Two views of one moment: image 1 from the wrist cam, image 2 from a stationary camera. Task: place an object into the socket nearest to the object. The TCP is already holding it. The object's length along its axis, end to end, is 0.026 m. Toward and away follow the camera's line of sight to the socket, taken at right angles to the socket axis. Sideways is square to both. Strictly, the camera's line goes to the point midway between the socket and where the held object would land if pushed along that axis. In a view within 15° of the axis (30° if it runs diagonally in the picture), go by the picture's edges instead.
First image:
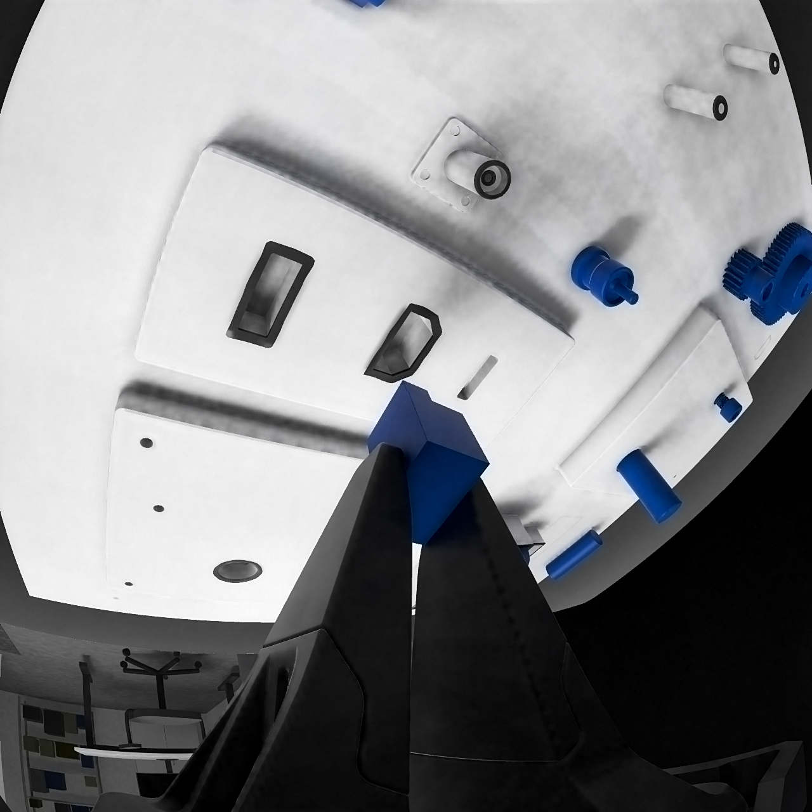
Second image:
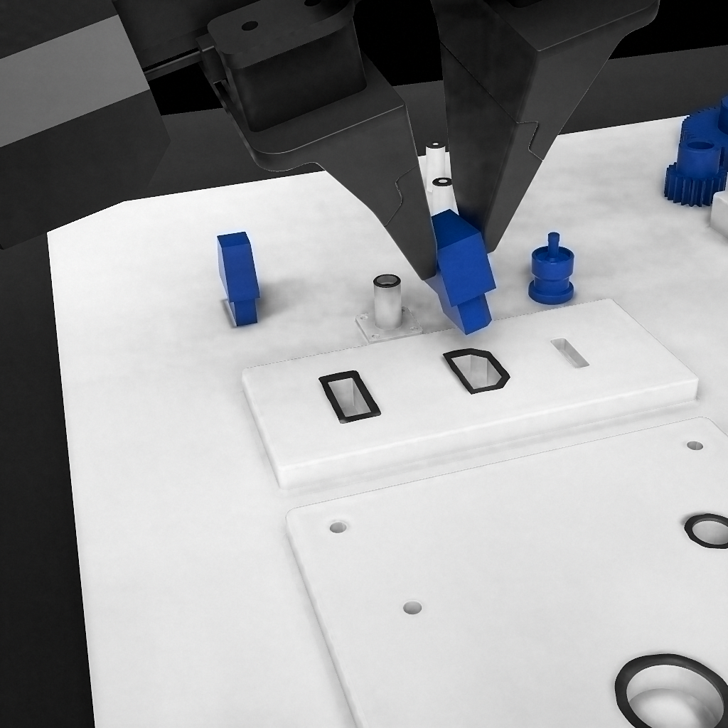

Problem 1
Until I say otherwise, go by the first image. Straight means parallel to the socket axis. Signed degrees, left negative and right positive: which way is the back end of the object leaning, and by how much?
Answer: -3°

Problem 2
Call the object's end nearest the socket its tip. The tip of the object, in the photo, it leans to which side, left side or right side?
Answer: right

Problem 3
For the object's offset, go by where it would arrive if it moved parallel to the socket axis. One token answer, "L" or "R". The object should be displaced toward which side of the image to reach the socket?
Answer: R

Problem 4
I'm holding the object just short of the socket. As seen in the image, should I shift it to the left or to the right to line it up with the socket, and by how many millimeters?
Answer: To the right, 9 mm

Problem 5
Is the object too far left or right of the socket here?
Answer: left

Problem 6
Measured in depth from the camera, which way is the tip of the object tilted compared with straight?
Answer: Away from the camera

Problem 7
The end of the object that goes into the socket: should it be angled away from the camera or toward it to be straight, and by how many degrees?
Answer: Toward the camera, 14°

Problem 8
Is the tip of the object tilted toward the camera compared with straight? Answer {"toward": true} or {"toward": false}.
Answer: {"toward": false}
